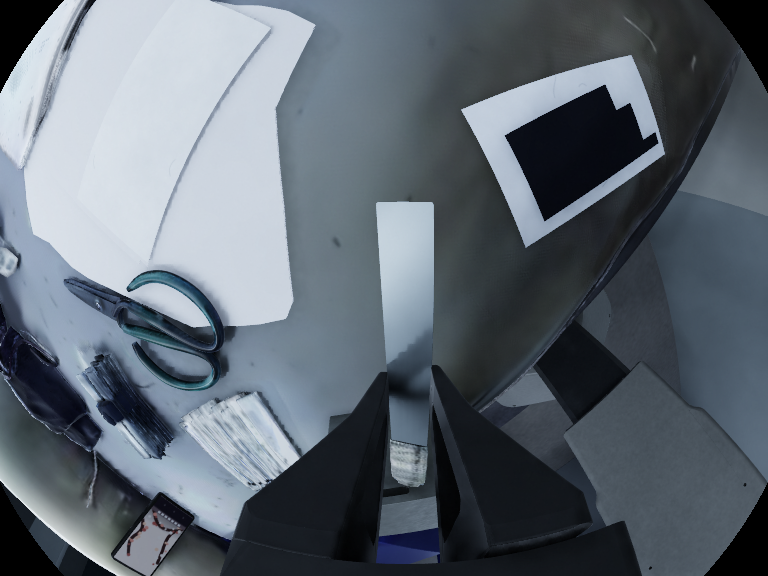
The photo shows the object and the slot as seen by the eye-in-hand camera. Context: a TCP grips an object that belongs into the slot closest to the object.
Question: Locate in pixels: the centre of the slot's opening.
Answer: [389, 492]
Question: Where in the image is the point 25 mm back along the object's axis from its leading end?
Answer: [408, 463]
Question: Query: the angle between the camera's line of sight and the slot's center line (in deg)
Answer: 29
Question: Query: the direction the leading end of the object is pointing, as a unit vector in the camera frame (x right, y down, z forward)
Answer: [0.05, 0.91, 0.40]
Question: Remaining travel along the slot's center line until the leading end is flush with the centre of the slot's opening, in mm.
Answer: 3.1 mm
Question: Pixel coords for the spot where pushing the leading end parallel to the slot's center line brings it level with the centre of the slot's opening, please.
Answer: [409, 487]
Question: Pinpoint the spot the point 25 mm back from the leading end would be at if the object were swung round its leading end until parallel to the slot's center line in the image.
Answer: [400, 463]
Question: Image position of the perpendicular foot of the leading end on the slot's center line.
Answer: [388, 490]
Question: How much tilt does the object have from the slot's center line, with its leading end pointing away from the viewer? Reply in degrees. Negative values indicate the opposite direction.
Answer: 3
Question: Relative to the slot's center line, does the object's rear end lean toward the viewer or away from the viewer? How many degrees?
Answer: 3° toward
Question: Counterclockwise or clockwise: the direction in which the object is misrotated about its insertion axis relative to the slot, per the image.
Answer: clockwise
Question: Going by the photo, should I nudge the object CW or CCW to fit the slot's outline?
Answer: Nudge it 22° CCW.
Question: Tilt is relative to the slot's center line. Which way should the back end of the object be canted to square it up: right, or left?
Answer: It should be canted left.
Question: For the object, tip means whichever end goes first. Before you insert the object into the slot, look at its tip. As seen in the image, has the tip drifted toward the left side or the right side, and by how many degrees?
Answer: The left side, 9 degrees
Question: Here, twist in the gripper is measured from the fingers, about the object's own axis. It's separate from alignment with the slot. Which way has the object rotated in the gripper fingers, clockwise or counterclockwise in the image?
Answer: Clockwise
